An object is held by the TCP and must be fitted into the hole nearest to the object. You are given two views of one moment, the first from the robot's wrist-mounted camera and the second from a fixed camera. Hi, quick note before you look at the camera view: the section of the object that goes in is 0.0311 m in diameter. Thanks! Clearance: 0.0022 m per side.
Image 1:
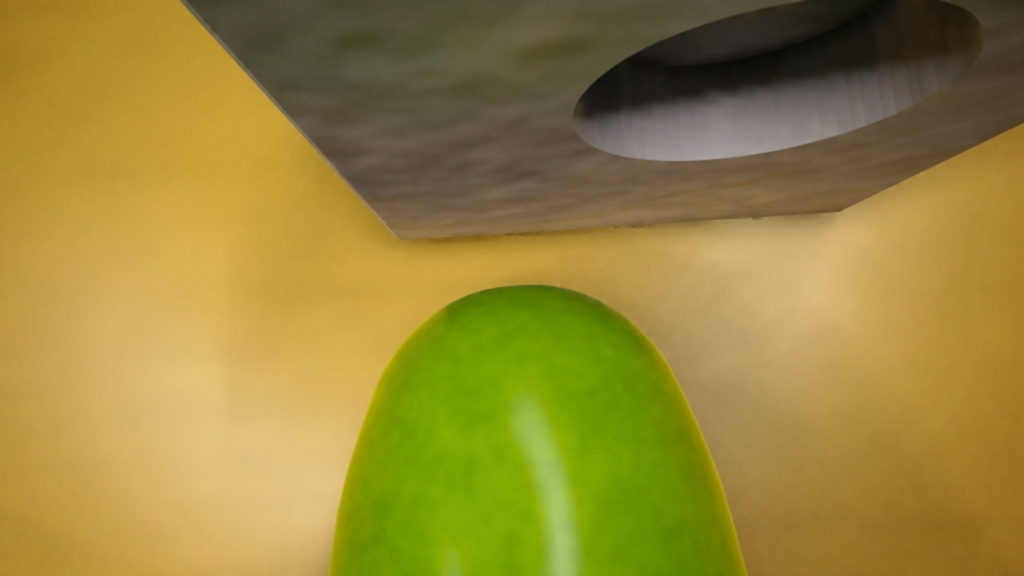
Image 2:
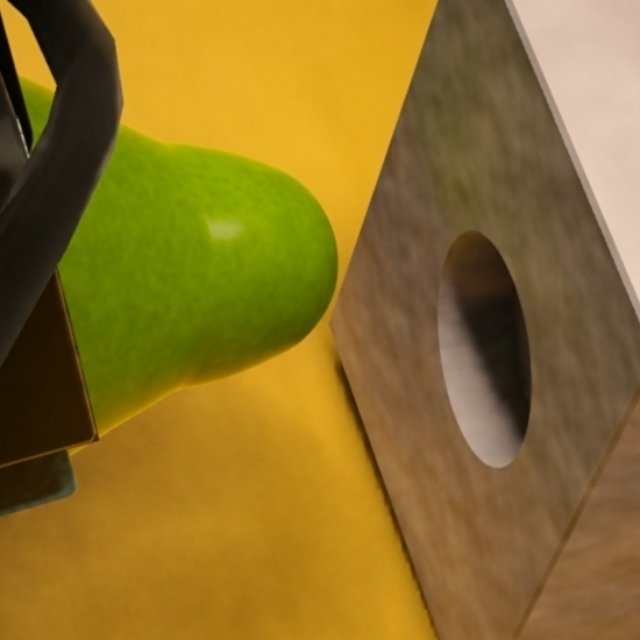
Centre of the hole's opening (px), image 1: (757, 100)
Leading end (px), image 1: (518, 293)
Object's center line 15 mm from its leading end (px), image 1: (527, 445)
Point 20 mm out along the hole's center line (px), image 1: (781, 308)
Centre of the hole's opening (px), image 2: (482, 349)
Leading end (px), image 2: (326, 257)
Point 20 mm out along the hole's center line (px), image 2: (357, 366)
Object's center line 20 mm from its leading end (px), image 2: (204, 264)
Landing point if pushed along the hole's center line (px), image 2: (425, 245)
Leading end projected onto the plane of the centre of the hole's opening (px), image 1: (507, 138)
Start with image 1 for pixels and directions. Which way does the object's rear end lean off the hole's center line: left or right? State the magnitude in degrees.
Right, 0.7°
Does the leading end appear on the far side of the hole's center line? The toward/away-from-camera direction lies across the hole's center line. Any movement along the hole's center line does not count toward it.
Yes
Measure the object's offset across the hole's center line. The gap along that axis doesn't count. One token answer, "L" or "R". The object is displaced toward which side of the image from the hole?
L
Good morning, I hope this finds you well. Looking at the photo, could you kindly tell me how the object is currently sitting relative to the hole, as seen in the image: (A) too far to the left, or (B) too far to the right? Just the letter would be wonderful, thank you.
A
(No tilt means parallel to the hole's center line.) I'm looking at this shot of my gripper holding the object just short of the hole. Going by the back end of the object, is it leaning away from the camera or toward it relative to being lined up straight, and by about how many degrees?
Toward the camera, 5.3°
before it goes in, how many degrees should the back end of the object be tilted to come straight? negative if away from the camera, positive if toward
-5.3°
